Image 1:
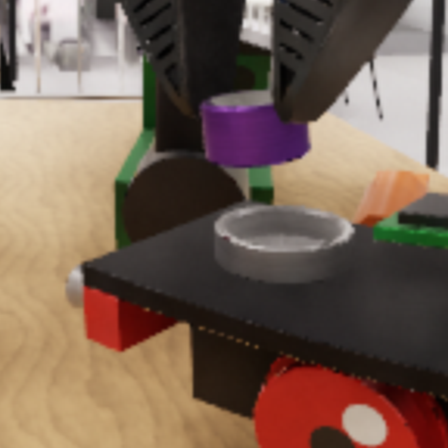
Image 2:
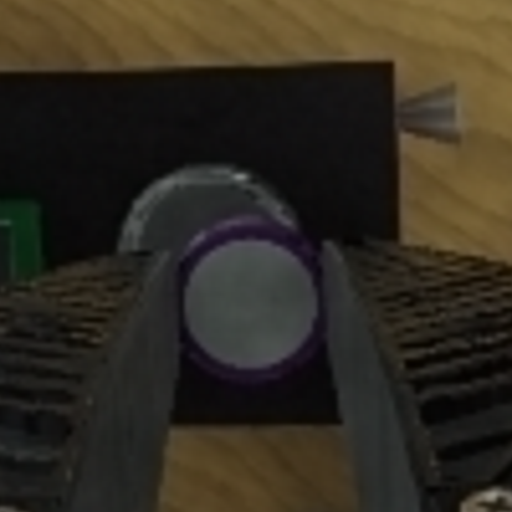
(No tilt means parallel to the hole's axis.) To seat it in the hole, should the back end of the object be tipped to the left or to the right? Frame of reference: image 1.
right
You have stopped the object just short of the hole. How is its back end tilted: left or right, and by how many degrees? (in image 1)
Left, 7°
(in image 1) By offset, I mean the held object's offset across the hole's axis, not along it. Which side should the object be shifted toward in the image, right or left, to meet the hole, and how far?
Right, 4.4 mm
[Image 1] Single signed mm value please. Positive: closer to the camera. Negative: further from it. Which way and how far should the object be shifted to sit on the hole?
5.4
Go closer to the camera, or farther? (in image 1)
Closer.
